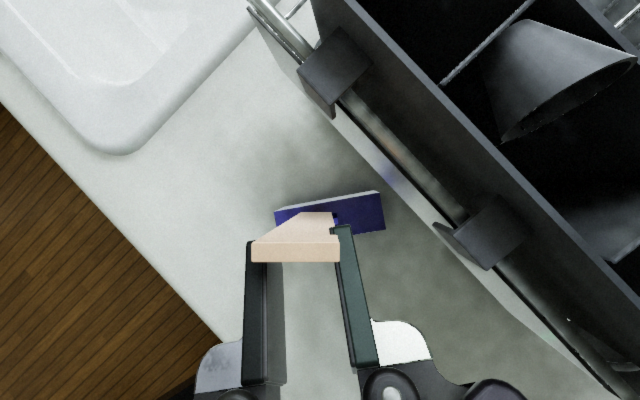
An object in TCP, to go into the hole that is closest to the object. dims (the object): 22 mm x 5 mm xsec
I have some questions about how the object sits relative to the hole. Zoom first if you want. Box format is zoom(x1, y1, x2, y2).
zoom(260, 160, 360, 260)
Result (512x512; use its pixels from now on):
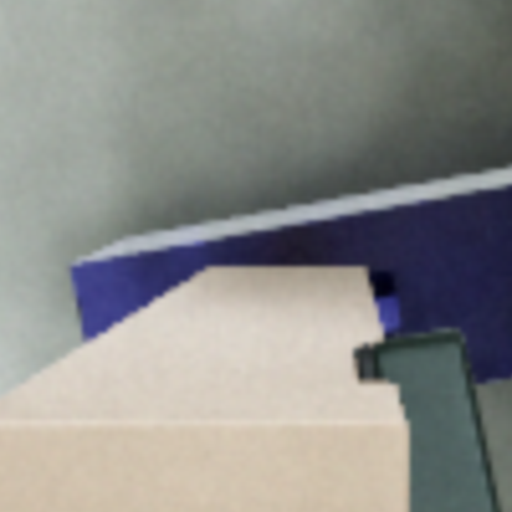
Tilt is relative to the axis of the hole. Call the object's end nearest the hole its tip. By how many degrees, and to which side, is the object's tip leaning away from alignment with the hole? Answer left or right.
3 degrees, left
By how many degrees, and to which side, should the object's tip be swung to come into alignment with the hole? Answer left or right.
3 degrees, right
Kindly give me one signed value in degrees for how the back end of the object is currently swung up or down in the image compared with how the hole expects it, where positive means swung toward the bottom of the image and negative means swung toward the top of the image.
-3°
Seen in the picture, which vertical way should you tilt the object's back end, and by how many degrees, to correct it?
Down, 3°
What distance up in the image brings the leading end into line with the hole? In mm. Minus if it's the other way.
-5
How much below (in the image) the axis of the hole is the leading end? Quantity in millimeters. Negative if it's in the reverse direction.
-5
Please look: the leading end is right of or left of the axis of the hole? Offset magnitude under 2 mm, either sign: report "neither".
left
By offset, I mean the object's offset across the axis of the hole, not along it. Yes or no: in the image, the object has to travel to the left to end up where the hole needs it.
No
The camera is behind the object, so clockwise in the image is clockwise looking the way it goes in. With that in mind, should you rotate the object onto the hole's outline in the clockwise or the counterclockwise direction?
Rotate it in the counterclockwise direction.
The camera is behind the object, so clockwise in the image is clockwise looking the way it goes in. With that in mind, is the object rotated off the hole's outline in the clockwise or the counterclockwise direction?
It's rotated off in the clockwise direction.
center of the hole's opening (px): [308, 314]
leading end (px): [286, 284]
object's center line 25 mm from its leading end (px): [278, 298]
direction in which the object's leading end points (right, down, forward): [0.02, -0.01, 1.00]
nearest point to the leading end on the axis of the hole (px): [306, 318]
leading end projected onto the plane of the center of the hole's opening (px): [289, 280]
